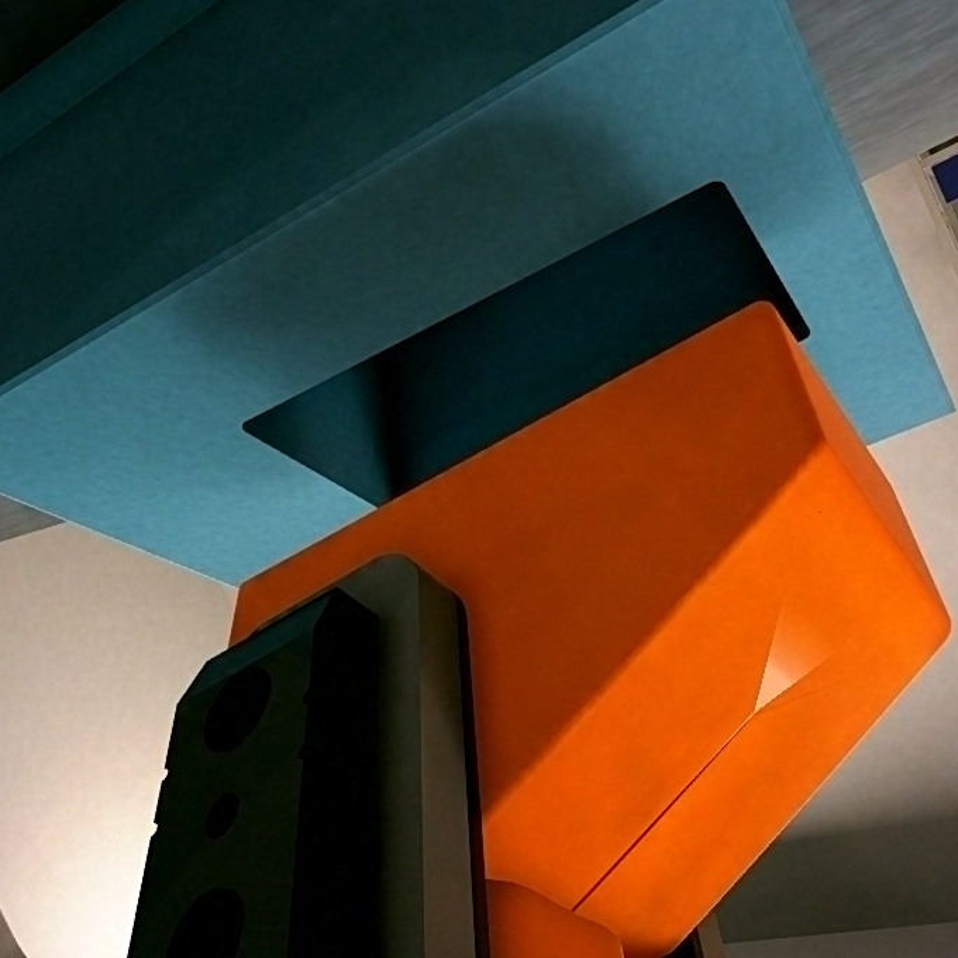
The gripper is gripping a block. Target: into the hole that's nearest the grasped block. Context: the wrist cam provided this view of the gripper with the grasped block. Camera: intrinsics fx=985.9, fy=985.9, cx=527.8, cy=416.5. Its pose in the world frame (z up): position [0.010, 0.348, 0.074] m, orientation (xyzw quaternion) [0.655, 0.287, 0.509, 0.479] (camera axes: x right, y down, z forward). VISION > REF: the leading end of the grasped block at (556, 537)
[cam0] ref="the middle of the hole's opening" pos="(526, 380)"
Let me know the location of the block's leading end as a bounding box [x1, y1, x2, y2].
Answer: [232, 291, 895, 702]
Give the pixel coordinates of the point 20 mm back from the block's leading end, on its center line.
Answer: (573, 705)
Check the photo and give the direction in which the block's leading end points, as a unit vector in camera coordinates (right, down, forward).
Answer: [-0.06, -0.68, 0.73]
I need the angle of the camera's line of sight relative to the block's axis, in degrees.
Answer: 50.0
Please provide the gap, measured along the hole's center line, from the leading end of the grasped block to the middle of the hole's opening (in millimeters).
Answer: 25
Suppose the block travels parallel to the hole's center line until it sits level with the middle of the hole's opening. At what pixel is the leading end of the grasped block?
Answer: (523, 350)
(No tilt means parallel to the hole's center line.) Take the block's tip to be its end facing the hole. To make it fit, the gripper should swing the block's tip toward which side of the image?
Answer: Left
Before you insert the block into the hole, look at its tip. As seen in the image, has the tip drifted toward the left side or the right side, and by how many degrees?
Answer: The right side, 3.4 degrees
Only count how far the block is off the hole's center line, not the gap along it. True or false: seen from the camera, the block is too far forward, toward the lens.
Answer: True
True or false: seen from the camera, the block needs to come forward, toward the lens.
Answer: False
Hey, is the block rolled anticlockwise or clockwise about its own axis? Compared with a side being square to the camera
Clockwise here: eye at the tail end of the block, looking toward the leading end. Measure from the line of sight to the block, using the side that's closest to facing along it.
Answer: anticlockwise
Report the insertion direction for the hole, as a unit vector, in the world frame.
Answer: [0.57, 0.00, -0.82]
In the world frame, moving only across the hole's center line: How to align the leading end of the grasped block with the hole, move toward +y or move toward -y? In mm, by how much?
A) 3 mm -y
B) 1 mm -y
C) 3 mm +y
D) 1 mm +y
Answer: A
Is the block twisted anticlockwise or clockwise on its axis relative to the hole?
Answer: anticlockwise
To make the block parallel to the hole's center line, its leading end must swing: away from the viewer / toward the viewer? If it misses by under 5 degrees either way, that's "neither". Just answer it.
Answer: toward
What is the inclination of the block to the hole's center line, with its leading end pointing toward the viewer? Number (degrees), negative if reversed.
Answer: -13.5
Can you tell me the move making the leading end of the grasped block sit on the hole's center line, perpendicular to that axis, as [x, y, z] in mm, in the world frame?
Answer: [4.6, -2.7, 3.2]
